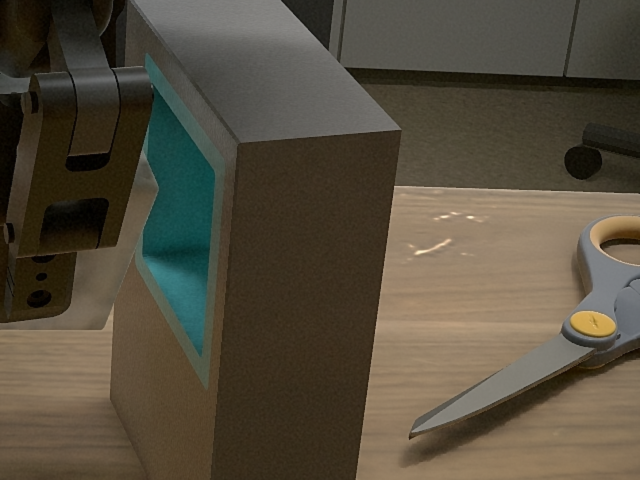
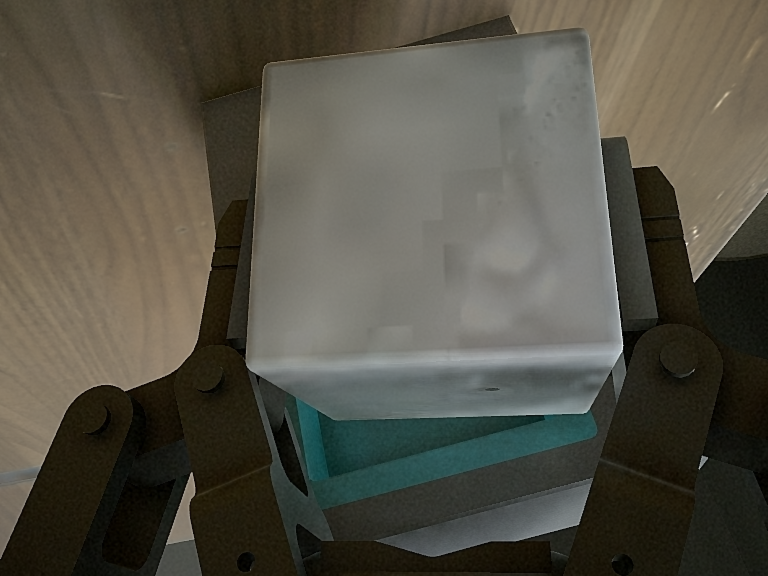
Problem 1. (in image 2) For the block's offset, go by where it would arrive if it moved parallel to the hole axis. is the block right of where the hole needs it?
yes
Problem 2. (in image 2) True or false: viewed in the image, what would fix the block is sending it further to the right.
False
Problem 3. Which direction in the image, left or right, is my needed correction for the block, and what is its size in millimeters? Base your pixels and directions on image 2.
Left, 12.9 mm
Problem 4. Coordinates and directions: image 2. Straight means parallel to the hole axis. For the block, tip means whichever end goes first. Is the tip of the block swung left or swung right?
It's swung right.
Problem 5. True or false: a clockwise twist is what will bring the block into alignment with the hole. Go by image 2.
False
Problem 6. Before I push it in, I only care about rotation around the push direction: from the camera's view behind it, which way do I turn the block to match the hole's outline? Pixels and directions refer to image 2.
Counterclockwise
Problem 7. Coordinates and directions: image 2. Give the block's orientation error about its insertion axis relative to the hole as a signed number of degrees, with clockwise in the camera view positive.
14°
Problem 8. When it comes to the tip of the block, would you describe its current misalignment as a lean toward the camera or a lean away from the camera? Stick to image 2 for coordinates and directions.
Away
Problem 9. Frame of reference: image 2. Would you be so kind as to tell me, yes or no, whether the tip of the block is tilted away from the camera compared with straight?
Yes
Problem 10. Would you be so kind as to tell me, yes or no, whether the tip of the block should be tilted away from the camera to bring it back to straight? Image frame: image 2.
No
